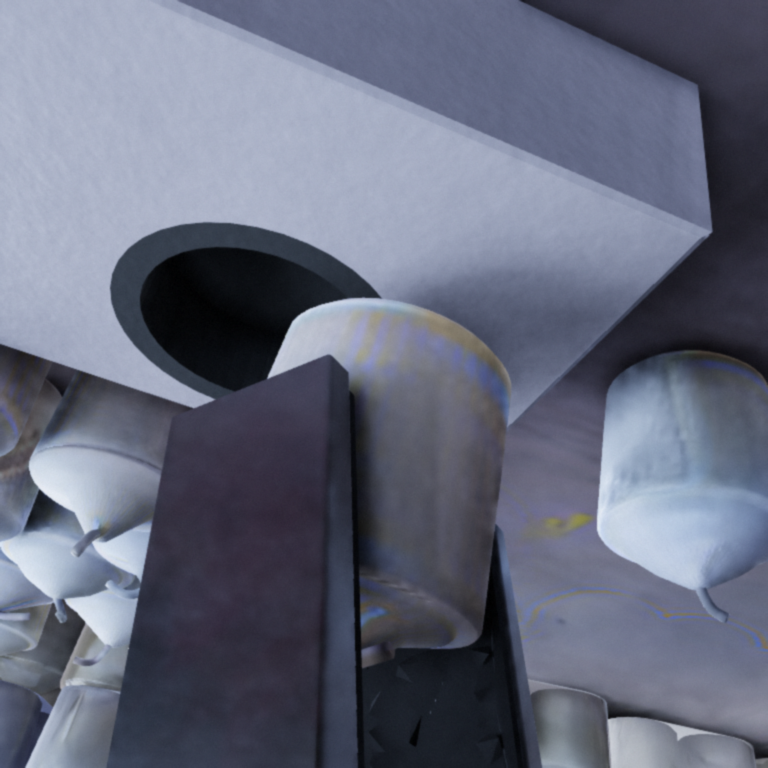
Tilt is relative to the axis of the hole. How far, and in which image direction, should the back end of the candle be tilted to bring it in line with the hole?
4° to the right
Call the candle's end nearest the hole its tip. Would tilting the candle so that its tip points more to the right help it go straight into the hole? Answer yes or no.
no
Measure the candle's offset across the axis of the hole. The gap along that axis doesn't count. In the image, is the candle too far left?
No
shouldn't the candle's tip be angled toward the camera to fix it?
no
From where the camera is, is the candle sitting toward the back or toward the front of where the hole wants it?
front
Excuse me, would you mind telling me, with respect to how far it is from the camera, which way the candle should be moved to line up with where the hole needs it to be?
Farther from the camera
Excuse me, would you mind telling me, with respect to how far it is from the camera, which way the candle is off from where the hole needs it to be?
Too near the camera
